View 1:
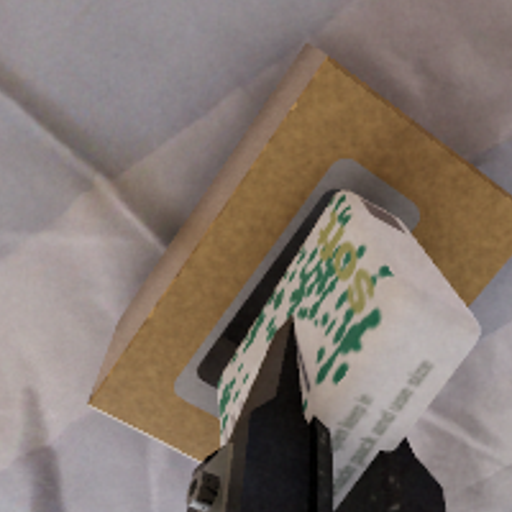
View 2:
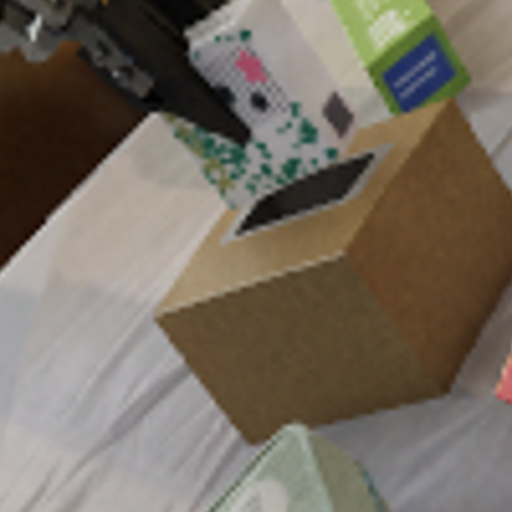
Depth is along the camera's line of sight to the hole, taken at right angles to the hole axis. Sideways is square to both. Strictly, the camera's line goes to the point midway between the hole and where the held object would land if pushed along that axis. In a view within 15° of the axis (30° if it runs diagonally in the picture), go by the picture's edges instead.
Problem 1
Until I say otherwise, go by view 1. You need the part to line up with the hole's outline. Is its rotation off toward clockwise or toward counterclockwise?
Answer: It's off toward counterclockwise.

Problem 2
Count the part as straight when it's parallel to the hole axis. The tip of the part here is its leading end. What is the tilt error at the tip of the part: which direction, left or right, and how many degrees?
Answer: Left, 3°

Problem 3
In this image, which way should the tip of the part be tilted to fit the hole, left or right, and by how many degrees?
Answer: Right, 3 degrees

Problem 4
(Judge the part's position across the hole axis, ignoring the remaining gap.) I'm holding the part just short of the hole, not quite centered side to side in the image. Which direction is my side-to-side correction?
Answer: Leftward.

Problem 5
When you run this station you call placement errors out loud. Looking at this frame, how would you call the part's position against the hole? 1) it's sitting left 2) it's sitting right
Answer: 2

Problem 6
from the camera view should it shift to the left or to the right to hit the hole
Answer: to the left

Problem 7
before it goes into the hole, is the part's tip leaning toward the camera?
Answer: yes

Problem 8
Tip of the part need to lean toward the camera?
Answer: No

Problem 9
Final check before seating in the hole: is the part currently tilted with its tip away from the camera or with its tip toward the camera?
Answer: It is tilted with its tip 5° toward the camera.

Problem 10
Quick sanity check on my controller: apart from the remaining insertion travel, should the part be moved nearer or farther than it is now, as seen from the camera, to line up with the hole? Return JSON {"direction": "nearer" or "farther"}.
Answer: {"direction": "farther"}

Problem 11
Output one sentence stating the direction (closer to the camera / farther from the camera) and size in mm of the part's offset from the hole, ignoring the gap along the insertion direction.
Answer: The part is 3.3 mm closer to the camera.
